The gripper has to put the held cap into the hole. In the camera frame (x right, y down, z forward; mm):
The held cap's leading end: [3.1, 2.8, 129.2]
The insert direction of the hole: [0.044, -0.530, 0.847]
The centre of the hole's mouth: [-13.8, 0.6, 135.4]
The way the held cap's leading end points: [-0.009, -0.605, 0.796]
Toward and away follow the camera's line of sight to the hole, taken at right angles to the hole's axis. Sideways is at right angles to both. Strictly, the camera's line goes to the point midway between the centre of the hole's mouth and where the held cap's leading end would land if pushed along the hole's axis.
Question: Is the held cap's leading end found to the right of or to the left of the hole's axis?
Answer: Right
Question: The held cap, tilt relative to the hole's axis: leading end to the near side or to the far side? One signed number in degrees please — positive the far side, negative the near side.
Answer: -5
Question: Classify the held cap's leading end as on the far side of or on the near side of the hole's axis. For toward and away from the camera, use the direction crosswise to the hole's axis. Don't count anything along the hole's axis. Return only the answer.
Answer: Near side
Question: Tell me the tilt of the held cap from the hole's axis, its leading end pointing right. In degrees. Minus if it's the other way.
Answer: -4
